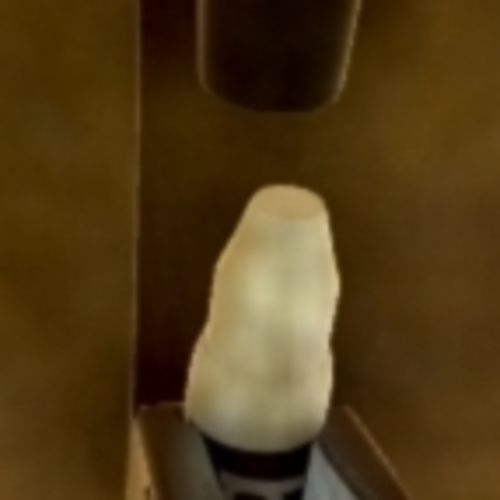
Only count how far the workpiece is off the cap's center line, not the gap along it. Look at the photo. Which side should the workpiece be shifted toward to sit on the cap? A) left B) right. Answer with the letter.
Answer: A
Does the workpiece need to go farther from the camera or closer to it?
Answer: Closer to the camera, by 1.6 mm.
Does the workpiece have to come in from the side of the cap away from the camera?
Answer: Yes
